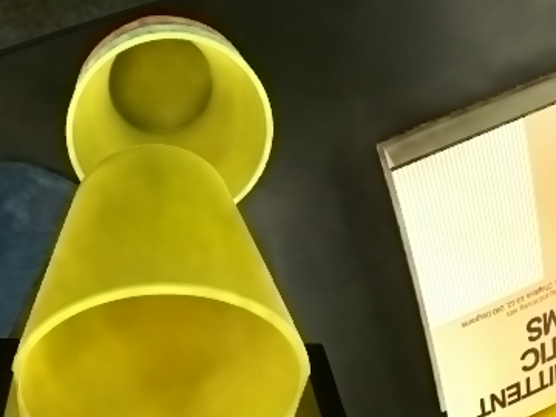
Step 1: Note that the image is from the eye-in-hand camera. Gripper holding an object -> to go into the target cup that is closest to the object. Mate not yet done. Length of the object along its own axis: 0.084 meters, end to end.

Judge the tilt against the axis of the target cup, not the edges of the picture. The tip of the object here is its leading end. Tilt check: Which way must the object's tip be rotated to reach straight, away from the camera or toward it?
The tip must be rotated 10° away from the camera.
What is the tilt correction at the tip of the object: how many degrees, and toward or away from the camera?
10° away from the camera
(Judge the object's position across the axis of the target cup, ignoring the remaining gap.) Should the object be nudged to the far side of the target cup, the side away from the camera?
No
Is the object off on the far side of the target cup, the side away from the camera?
Yes
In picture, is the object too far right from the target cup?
No
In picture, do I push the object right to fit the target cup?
Yes
